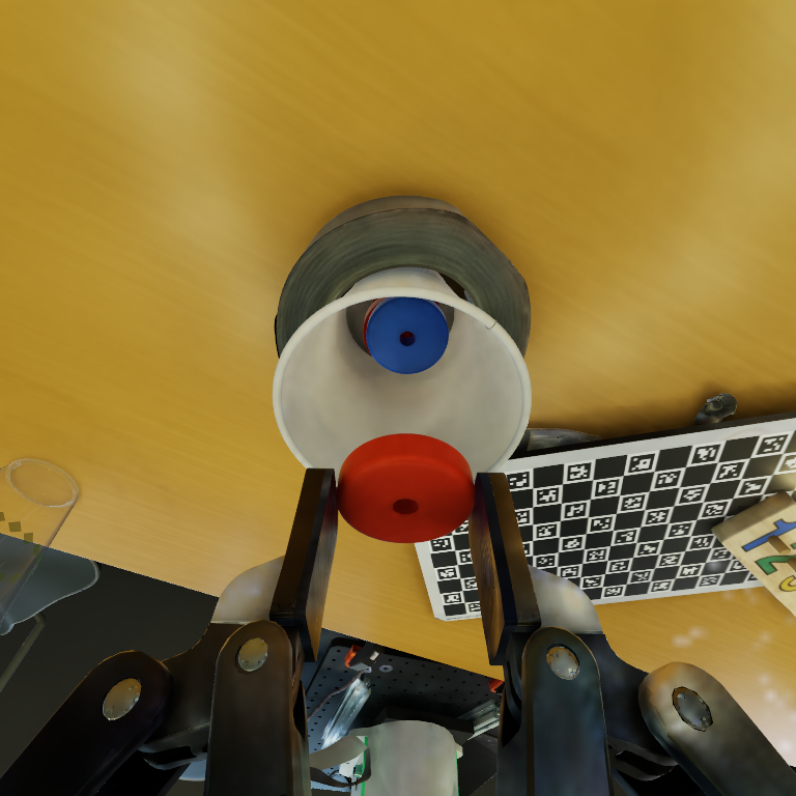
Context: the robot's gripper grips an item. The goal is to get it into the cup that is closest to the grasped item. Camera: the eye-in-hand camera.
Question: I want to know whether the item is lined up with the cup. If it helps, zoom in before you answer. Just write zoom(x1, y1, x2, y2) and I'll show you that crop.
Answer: zoom(130, 260, 560, 690)
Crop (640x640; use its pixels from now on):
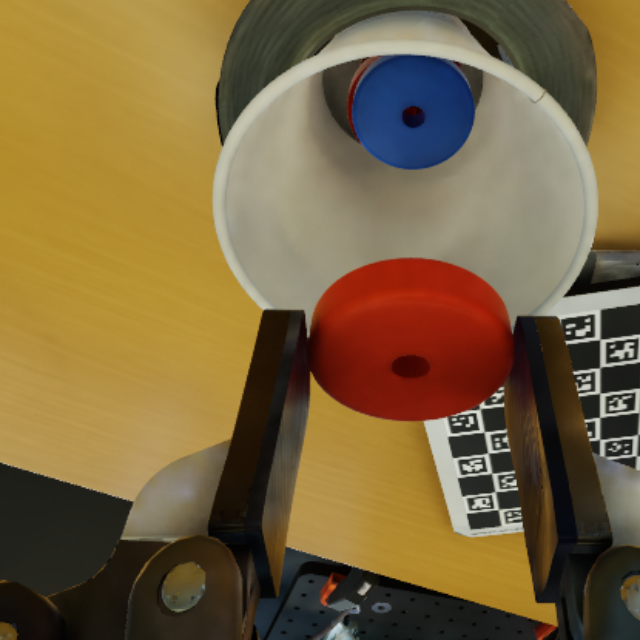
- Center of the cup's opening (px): [406, 227]
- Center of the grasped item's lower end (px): [410, 324]
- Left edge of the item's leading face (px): [313, 325]
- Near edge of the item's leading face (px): [408, 253]
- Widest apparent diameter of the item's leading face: 195 px
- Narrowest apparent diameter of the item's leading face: 129 px
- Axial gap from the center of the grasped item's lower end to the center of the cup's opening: 32.7 mm
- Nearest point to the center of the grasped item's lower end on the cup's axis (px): [408, 322]
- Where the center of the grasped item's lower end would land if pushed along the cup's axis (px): [408, 229]
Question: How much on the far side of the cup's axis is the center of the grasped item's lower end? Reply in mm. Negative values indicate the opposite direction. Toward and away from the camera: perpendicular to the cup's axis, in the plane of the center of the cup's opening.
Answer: 0.5
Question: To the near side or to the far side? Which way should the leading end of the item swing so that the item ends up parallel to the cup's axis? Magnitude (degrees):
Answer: Far side, 8 deg
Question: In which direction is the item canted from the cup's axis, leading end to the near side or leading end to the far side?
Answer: Near side
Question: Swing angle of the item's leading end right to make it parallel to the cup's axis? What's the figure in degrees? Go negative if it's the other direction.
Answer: -1
